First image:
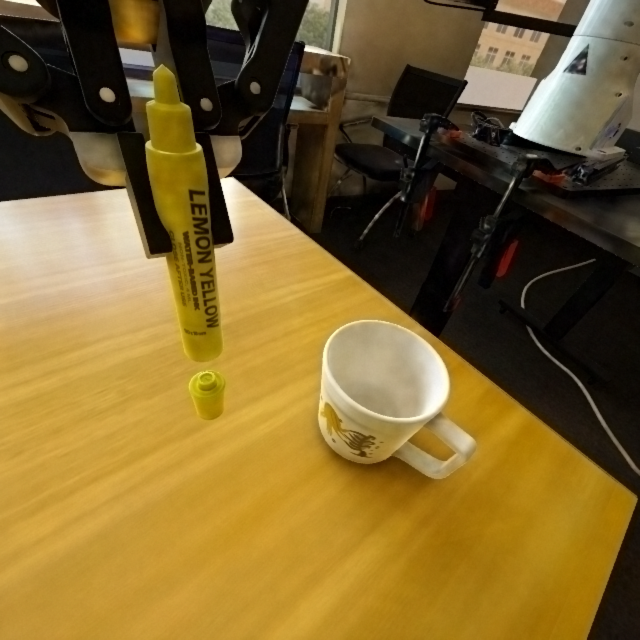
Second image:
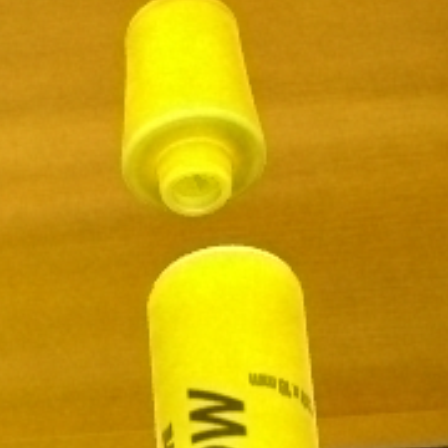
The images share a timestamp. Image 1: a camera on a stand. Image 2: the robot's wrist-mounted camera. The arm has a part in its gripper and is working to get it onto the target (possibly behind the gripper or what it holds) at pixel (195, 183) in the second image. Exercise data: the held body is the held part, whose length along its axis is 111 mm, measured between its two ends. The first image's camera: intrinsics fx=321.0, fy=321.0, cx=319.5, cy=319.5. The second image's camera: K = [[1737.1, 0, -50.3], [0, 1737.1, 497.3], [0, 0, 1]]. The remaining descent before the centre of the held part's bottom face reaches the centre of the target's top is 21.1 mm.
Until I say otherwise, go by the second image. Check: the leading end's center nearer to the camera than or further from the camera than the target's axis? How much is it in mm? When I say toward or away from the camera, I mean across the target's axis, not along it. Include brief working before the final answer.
The second image: leading end at (223, 293), target at (195, 183)
The first image: leading end at (204, 348), target at (206, 380)
Let g be the gap along the axis, d the offset away from the second image's camera, and s the offset to the right in the second image
s ≈ 2.1 mm
In the second image it looks 13.3 mm out along the axis: 0.72 g + 0.7 d = 13.3
In the first image it looks 15.1 mm out along the axis: 0.6 g - 0.74 d + 0.3 s = 15.1
Solving: g = 21.0 mm, d = -2.6 mm
So: Nearer, 2.6 mm

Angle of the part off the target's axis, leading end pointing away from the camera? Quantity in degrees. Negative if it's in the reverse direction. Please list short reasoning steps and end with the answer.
If it were straight, the part would be seen about 49° from end-on
It's seen about 49° from end-on
Its rear end leans 49 - 49 = 0°
So: 0

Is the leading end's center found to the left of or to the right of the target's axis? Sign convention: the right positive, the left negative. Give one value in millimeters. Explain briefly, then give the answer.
Leading end at (223, 293), target at (195, 183)
Gap along the axis ≈ 21.1 mm
Pushed straight on, it lands at (210, 166)
Its miss has a component of 16.4 px to the right
Scale that way ≈ 7.97 px/mm
Offset = 16.4 / 7.97 = 2.1 mm
So: 2.1

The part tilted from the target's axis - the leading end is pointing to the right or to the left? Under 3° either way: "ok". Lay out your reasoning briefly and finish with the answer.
Leading end at (223, 293)
10 mm back along its center line: (229, 358)
If it were straight, that would be at (230, 358)
The difference has a component of 0.8 px to the left
At about 8.72 px/mm, that's 0.8 / 8.72 = 0.1 mm
Its rear end leans asin(0.1 / 10) = 1° that way, so its leading end points to the right
So: ok
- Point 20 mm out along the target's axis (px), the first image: (203, 355)
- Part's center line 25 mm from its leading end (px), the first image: (199, 311)
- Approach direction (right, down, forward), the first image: [-0.16, 0.72, 0.67]
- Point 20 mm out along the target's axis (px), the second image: (207, 302)
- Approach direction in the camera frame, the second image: [0.01, -0.82, 0.57]
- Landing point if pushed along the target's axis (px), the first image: (208, 375)
